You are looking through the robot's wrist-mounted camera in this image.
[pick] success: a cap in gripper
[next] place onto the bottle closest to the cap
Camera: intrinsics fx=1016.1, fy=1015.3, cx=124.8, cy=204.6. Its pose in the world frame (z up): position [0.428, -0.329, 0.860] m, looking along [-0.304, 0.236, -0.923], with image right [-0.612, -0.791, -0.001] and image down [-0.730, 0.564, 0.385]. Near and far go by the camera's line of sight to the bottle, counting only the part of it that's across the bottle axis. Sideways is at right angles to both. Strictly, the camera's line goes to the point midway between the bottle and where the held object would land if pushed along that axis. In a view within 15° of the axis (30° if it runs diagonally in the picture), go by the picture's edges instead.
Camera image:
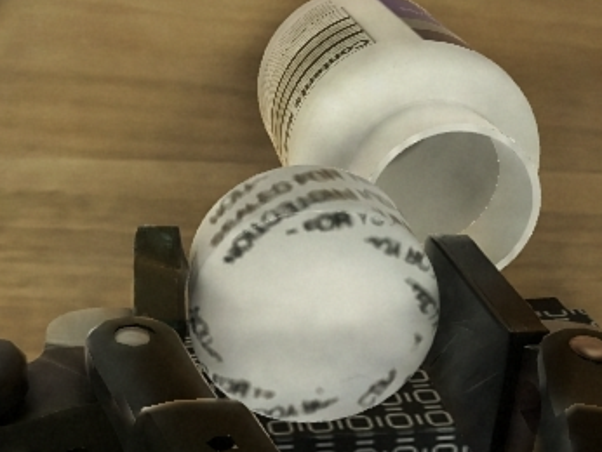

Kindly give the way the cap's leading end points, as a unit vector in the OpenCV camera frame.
[0.00, -0.43, 0.90]
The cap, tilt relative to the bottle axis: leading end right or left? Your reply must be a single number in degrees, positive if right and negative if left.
1
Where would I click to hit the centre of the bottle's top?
[449, 210]
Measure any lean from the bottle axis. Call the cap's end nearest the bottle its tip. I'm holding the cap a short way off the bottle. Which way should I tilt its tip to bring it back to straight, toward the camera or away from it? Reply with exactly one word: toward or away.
away
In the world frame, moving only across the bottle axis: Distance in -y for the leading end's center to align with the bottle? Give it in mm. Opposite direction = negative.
25
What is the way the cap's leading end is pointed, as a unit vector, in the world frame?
[0.04, -0.03, -1.00]
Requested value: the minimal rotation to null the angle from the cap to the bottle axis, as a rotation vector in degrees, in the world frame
[2, 3, 0]
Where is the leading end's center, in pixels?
[300, 266]
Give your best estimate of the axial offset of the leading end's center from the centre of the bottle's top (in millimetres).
6 mm
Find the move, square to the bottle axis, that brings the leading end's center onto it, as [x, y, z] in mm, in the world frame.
[-9.8, -25.0, 0.0]
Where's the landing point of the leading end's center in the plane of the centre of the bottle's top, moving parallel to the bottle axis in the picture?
[294, 250]
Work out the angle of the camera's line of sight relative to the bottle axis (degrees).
29 degrees
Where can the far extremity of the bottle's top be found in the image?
[485, 280]
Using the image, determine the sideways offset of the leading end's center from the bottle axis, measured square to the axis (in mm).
27 mm
